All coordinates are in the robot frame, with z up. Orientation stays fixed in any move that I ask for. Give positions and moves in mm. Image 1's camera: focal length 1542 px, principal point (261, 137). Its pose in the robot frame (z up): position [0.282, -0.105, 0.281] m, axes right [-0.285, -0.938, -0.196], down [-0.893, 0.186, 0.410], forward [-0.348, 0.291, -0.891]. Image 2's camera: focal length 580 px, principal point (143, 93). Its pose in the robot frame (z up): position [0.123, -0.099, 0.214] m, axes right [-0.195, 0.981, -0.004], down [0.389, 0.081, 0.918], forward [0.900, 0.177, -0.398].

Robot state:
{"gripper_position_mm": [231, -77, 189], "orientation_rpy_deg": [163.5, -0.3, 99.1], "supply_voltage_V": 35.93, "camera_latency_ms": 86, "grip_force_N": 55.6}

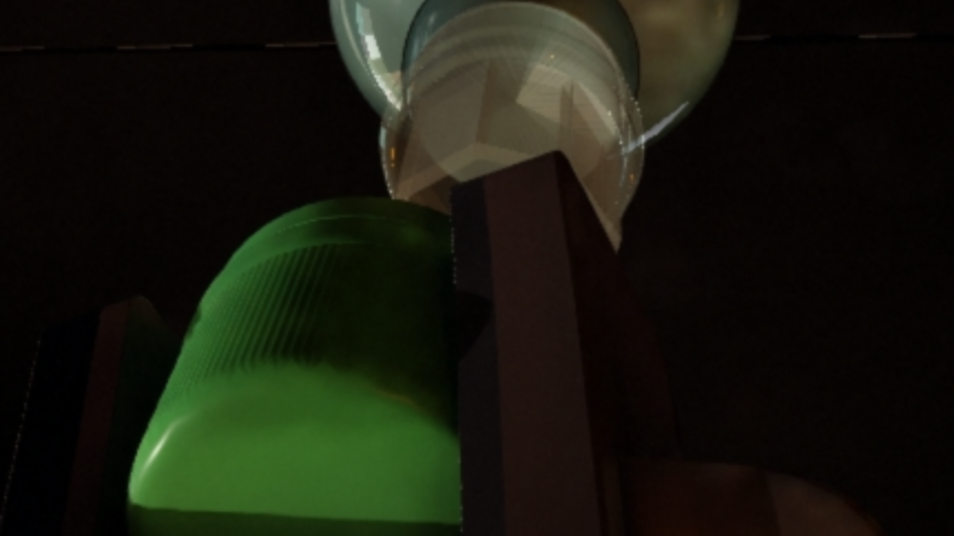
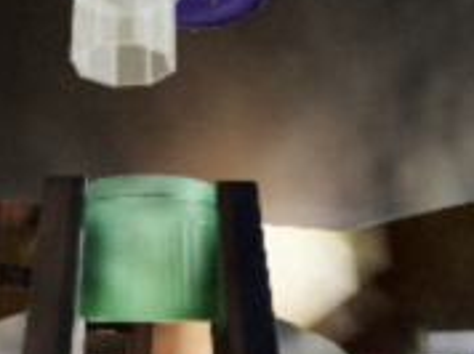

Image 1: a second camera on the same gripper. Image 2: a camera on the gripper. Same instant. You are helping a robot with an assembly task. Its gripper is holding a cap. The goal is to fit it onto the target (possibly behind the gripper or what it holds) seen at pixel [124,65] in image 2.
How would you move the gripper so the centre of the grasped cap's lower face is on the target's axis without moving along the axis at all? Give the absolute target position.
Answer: [225, -83, 189]
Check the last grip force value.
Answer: 55.6 N
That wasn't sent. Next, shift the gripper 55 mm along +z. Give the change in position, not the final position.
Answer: [0, 0, 55]
